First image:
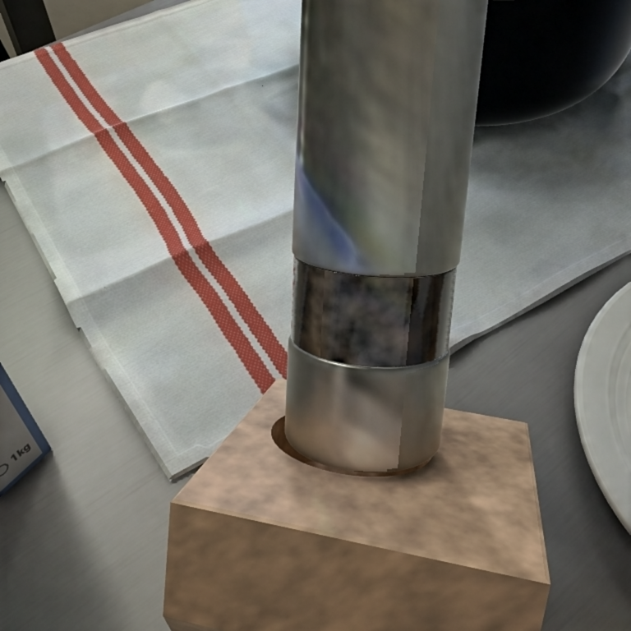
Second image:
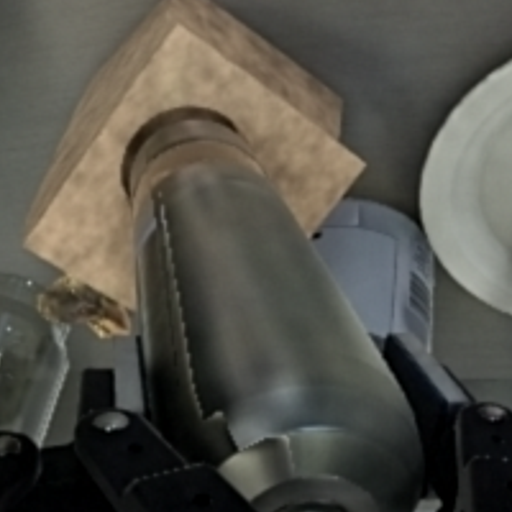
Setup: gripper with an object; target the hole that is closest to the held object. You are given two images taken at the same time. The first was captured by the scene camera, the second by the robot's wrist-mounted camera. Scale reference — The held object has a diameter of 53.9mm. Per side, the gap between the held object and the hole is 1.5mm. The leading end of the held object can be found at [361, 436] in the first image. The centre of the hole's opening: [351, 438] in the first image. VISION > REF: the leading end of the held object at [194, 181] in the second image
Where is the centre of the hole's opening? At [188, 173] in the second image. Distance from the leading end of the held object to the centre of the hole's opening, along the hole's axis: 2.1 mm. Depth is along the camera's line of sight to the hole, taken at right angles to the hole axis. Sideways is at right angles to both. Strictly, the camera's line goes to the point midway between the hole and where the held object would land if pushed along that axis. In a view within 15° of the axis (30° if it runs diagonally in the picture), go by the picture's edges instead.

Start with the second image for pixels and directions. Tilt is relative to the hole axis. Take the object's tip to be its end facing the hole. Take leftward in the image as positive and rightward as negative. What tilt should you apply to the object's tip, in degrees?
4°
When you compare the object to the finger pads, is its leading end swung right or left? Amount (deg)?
right, 1°
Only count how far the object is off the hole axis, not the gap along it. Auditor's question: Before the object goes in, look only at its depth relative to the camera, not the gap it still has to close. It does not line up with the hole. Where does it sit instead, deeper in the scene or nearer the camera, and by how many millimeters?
Deeper in the scene, 3.9 mm
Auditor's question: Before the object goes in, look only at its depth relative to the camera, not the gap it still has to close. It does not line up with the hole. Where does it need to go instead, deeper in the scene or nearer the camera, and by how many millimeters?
Nearer the camera, 3.9 mm
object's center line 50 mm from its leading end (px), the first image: [372, 298]
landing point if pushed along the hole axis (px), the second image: [193, 180]
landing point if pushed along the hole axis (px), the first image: [361, 442]
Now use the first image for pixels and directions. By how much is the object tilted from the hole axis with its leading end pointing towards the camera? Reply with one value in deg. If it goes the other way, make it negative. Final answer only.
-3
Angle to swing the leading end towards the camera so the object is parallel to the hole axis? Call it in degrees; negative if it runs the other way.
3
